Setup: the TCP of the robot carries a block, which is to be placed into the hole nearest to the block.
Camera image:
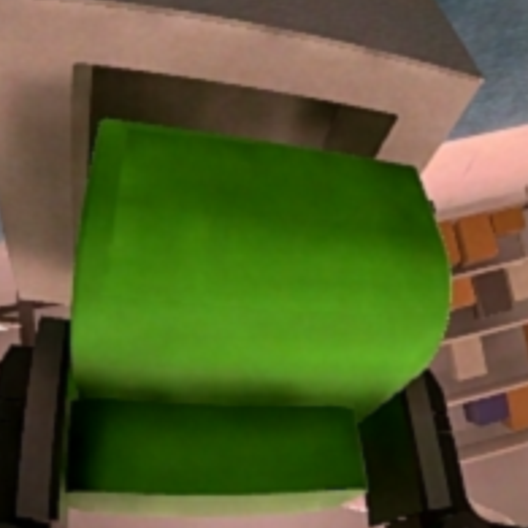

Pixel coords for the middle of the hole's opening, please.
[211, 199]
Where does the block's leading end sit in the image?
[232, 245]
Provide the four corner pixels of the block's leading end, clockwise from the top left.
[100, 115], [418, 165], [313, 321], [93, 304]
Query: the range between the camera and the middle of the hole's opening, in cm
12.0 cm
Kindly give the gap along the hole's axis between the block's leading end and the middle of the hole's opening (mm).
10.1 mm
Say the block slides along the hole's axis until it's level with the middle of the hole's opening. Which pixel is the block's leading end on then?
[230, 209]
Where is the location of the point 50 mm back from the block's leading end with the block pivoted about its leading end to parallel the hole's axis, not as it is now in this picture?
[246, 474]
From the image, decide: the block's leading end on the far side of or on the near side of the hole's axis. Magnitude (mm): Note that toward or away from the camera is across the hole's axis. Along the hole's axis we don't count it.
far side, 3.7 mm
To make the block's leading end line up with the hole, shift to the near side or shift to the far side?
near side
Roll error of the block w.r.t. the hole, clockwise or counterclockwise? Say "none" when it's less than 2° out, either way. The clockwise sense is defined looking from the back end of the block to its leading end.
none
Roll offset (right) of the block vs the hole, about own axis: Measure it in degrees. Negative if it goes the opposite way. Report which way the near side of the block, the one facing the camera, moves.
+1
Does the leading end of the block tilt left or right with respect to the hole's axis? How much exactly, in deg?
0°
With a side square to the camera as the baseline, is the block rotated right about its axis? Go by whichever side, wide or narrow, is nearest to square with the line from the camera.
yes
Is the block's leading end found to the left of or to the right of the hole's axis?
right
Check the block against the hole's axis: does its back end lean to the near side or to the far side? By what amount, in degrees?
near side, 2°
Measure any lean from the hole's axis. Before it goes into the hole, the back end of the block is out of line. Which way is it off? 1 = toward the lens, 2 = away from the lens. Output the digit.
1
